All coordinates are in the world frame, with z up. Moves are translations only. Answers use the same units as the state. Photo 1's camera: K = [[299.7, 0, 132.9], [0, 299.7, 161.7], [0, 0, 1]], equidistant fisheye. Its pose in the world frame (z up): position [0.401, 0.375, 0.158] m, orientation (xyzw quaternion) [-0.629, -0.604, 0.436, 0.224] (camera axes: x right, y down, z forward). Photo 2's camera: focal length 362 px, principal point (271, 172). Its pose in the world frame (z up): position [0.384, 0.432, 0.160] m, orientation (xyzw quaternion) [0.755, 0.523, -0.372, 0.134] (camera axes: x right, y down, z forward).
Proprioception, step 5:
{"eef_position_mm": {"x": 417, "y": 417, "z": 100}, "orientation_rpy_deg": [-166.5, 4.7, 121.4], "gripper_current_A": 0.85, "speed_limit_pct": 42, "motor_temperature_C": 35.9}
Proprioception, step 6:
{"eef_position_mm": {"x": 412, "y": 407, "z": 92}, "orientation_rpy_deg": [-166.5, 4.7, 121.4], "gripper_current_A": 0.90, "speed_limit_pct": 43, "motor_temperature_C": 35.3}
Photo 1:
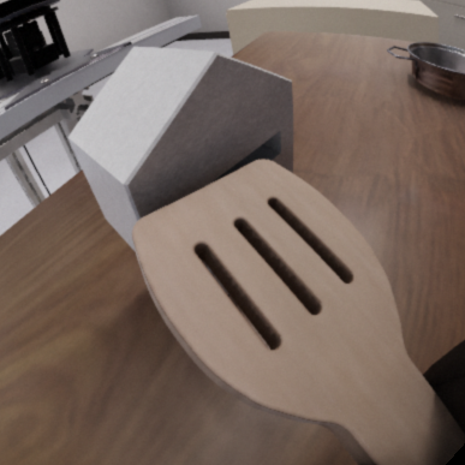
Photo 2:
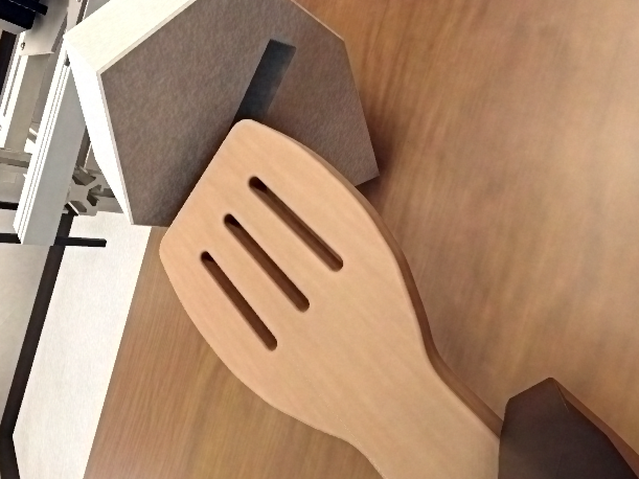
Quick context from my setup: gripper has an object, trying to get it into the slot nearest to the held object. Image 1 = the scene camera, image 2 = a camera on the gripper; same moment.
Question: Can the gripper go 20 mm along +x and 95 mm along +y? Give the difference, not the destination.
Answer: {"x": 20, "y": 95, "z": 0}
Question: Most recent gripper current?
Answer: 0.90 A
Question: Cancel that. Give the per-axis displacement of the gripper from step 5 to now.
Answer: {"x": -5, "y": -10, "z": -8}
